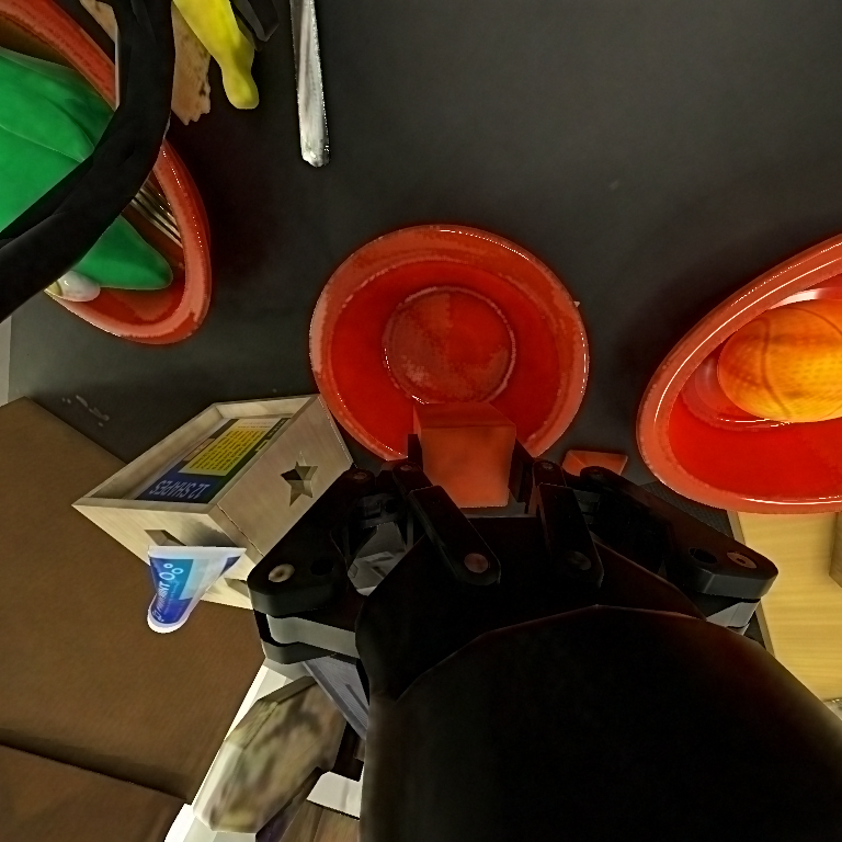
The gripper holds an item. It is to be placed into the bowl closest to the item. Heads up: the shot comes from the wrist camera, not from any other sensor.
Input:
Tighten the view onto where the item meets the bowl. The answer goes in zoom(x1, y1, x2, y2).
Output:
zoom(260, 90, 730, 560)
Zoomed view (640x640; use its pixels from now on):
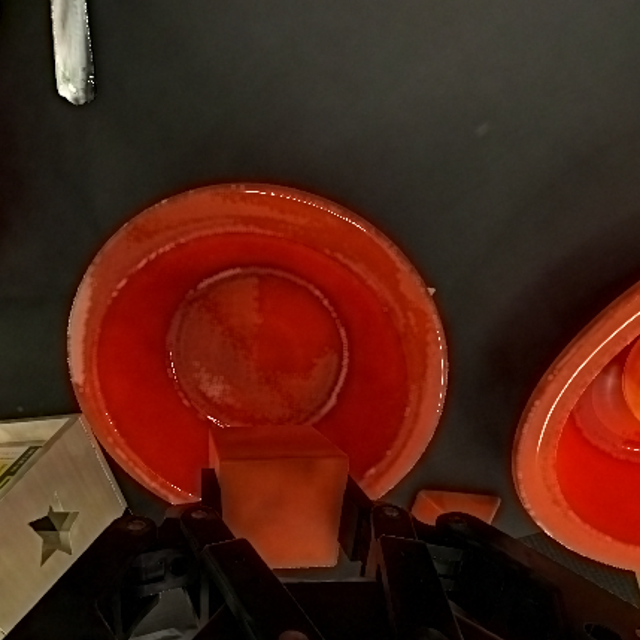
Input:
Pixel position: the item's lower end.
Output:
(258, 472)
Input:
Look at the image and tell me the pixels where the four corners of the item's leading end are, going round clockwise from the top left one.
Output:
(209, 425), (310, 423), (303, 514), (210, 517)
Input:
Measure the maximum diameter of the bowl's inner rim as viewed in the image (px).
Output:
319 px
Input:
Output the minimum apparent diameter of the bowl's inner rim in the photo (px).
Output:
277 px
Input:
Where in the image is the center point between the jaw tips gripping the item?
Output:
(270, 486)
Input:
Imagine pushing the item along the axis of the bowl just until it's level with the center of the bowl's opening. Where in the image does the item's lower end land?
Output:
(264, 448)
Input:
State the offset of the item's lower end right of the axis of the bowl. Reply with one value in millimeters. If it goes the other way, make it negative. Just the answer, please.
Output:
18.6
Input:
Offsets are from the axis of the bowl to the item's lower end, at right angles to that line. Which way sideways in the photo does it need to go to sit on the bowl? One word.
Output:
left
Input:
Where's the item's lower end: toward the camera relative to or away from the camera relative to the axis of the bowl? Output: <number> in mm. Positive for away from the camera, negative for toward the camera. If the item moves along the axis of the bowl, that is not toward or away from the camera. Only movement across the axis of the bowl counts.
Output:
21.0
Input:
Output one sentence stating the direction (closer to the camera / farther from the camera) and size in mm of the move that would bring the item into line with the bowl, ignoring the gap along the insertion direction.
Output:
Move it 21.0 mm closer to the camera.
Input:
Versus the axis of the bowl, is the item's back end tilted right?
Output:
yes
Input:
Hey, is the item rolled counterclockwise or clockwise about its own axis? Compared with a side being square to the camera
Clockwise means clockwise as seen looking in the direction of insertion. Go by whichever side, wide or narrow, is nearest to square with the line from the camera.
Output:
clockwise
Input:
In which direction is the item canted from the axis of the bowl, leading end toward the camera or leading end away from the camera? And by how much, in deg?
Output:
away, 19 degrees
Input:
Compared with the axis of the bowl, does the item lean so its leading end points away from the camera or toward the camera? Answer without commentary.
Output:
away
